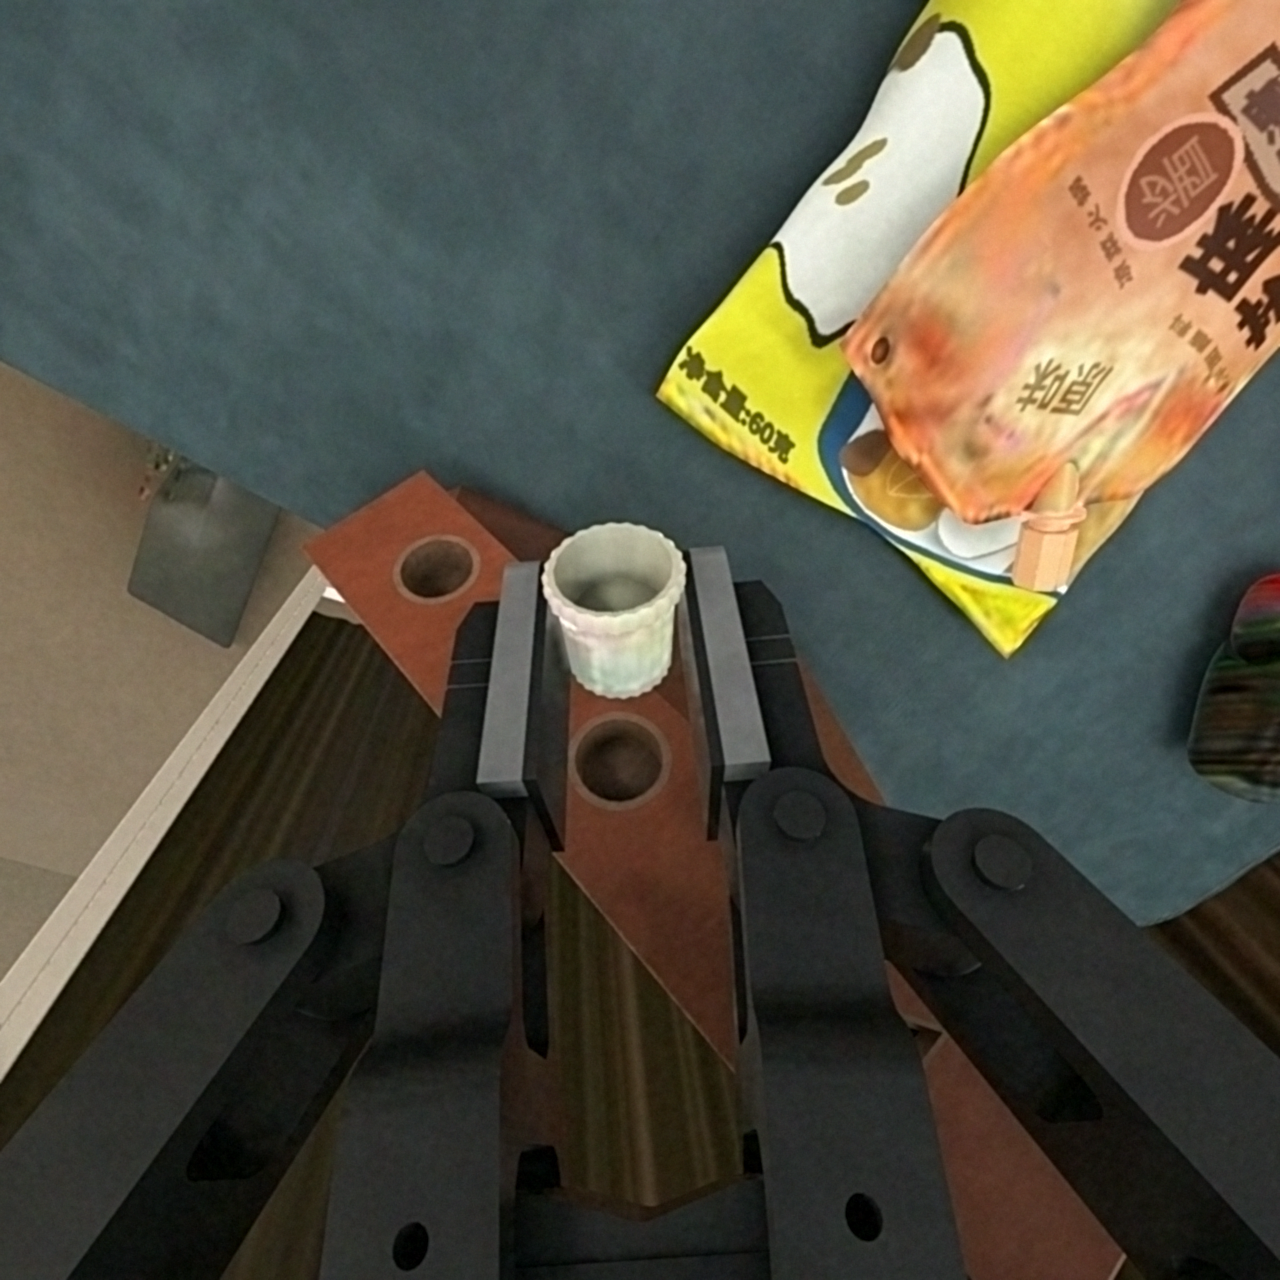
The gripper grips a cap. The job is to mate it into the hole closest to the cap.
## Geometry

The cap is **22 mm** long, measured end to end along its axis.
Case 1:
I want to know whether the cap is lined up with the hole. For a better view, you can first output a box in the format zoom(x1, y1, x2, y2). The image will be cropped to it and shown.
zoom(410, 540, 750, 880)
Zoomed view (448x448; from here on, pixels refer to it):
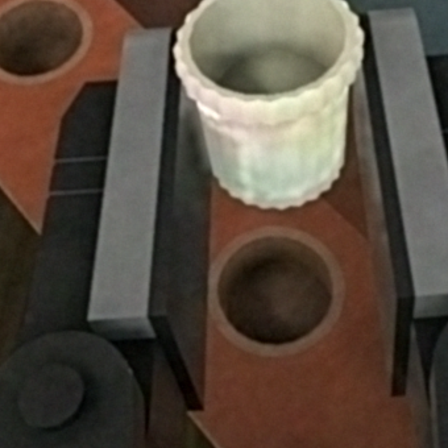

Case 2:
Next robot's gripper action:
Tilt the cap's tail end 9.2° towards the camera, pivoting on its leading end. Move the cap 3.8 mm left and 3.5 mm towards the camera. Then push it straight in.
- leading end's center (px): (278, 161)
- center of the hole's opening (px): (275, 288)
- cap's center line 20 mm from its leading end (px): (263, 48)
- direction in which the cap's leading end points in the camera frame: [0.06, 0.63, 0.77]
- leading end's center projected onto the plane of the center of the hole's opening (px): (294, 263)
